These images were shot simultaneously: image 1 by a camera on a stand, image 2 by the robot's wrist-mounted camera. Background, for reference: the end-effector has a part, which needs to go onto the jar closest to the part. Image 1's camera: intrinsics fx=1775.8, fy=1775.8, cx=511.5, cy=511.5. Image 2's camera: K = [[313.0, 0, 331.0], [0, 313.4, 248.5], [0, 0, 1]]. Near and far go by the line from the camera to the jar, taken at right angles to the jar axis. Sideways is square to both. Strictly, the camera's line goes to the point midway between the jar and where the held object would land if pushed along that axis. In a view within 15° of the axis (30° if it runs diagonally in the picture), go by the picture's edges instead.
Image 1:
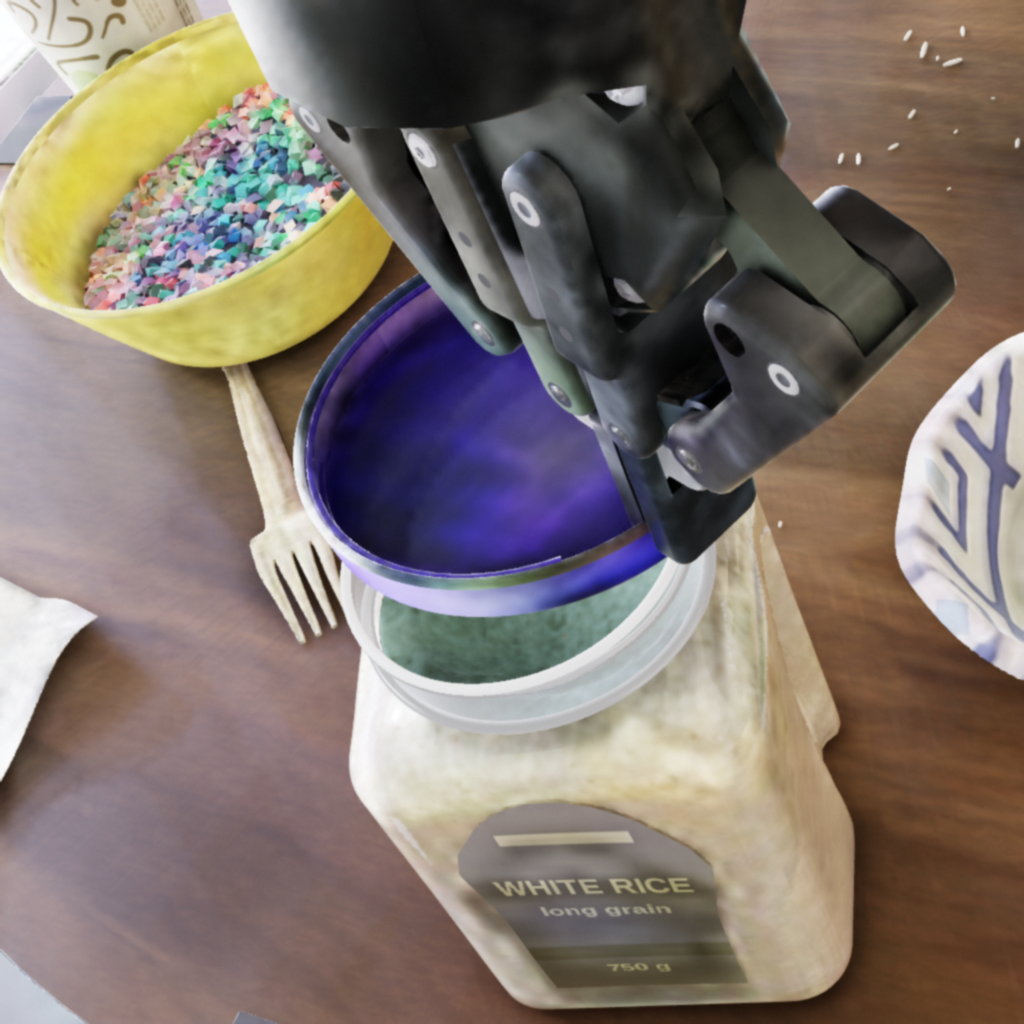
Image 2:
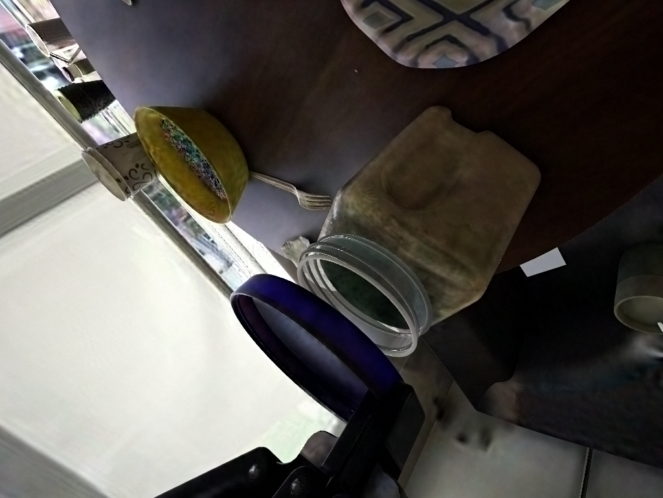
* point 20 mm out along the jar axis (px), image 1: (478, 481)

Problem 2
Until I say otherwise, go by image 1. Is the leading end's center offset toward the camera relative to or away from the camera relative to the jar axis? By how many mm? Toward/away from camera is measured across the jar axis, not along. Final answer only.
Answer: 7.7 mm toward

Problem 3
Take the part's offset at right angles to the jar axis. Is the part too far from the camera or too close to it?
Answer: Too close to the camera, by 7.7 mm.
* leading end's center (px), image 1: (540, 428)
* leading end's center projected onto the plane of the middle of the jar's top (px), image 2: (359, 299)

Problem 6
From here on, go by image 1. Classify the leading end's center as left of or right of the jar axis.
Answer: right
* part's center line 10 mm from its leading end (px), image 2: (310, 364)
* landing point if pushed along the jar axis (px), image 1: (587, 522)
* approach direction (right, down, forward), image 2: [0.59, -0.64, 0.50]
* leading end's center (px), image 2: (323, 347)

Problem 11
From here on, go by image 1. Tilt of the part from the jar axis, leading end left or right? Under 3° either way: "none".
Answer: none

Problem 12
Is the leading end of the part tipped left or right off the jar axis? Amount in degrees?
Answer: 1° left
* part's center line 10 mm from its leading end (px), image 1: (525, 397)
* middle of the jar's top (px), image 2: (350, 310)
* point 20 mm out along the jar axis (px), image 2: (331, 336)

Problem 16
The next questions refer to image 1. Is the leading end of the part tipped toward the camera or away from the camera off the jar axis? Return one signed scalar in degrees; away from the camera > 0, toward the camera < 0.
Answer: -1

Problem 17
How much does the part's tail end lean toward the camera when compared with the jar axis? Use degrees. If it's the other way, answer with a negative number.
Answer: -1
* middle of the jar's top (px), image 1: (508, 535)

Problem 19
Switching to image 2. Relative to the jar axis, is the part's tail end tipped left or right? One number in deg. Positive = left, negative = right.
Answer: 1
